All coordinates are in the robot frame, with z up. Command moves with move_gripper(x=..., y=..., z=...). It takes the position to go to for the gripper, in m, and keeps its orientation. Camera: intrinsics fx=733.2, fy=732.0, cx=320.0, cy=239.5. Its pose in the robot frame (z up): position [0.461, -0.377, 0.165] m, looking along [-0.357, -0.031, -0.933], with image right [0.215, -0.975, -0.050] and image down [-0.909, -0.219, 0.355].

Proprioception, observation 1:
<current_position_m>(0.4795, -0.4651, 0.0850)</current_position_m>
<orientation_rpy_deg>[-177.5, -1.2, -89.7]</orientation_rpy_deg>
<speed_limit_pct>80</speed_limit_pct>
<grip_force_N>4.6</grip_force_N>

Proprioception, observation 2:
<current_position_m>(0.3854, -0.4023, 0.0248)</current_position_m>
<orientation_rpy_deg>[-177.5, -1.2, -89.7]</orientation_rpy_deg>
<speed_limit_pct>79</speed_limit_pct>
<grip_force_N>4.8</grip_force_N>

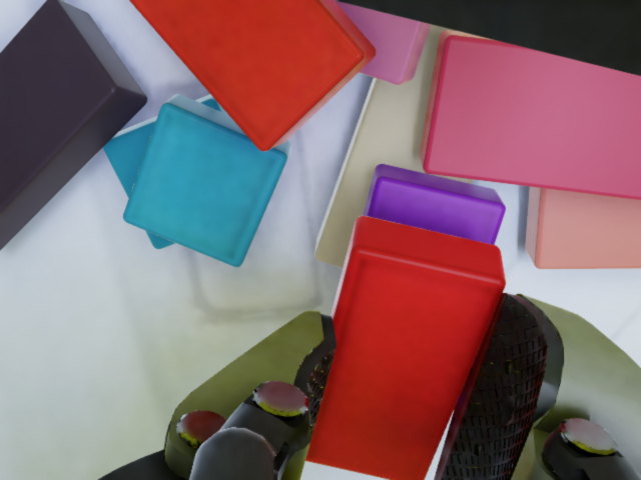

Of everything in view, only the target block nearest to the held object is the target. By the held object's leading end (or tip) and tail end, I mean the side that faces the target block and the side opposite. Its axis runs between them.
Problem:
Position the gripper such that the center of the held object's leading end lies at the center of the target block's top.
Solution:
move_gripper(x=0.3879, y=-0.4058, z=0.0134)
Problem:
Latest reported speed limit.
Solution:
79%
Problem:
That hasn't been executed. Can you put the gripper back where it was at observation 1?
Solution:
move_gripper(x=0.4795, y=-0.4651, z=0.0850)
